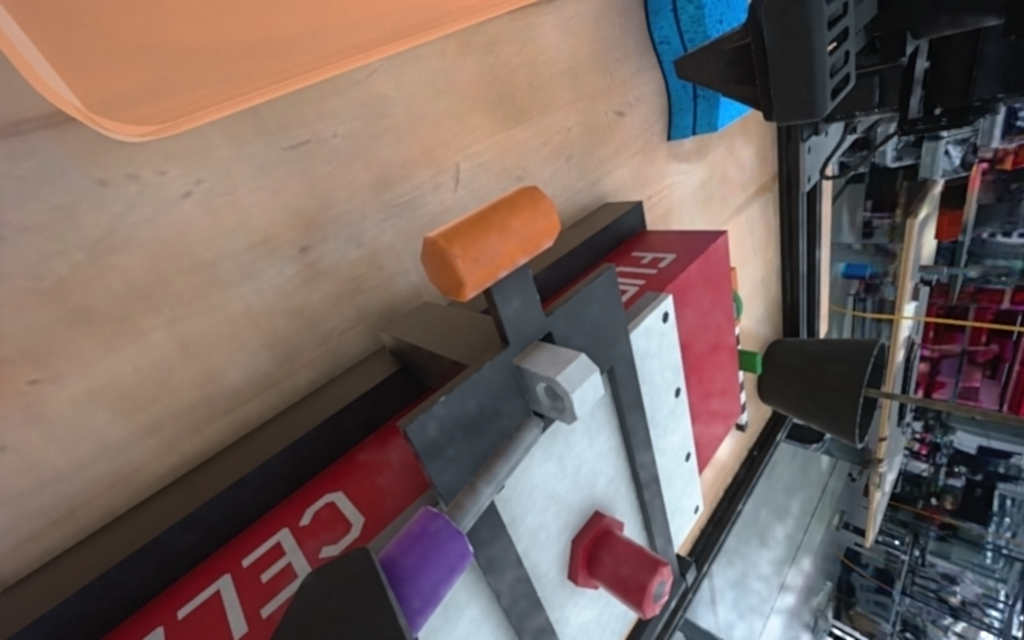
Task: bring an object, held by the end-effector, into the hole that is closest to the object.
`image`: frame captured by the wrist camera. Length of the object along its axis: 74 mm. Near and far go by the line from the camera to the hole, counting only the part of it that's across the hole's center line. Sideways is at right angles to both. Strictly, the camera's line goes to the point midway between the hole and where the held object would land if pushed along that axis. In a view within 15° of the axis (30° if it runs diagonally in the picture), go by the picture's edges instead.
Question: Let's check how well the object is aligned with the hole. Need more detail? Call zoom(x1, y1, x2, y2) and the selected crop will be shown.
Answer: zoom(420, 320, 610, 510)
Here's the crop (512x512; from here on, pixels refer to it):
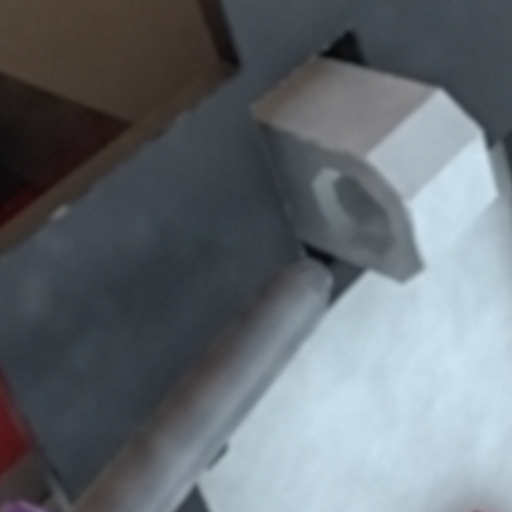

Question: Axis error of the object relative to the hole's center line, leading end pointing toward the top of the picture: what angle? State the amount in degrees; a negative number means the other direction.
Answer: 6

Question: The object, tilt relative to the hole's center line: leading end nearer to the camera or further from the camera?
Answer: Further

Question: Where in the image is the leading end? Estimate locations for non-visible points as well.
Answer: (319, 269)

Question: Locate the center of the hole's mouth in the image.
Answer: (354, 212)

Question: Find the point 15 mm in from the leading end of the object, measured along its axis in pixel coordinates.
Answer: (225, 384)

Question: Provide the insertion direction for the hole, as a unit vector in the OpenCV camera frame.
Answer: [0.69, -0.51, 0.51]

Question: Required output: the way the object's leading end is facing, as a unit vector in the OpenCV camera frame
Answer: [0.58, -0.51, 0.64]

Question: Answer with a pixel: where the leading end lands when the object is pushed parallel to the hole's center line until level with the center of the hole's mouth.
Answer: (368, 223)

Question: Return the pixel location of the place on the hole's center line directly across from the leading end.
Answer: (305, 258)
